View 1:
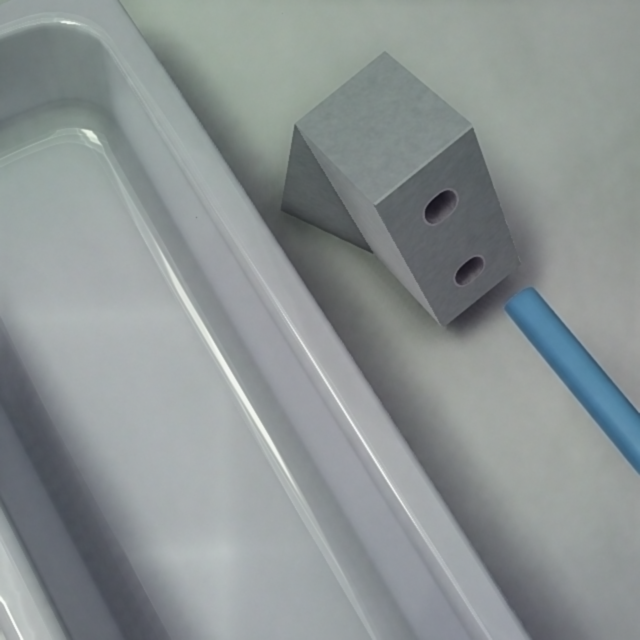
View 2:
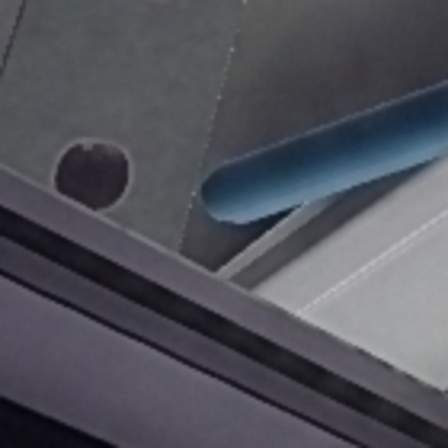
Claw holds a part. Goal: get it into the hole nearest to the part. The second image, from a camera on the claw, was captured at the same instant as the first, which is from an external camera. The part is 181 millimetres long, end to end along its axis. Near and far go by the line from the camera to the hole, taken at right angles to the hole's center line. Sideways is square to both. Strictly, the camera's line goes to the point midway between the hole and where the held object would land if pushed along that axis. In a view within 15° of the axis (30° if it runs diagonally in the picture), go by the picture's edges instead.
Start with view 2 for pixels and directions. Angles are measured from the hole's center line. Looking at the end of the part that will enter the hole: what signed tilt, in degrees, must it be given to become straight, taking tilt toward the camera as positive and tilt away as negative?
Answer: -6°
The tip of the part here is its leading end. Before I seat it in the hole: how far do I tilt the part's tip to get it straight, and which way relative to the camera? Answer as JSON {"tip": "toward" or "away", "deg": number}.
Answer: {"tip": "away", "deg": 6}
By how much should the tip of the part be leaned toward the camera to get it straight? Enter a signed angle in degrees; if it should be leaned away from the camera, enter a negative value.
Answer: -6°
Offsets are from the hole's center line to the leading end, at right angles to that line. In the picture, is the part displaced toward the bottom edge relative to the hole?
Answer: Yes
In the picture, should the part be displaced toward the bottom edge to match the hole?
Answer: No
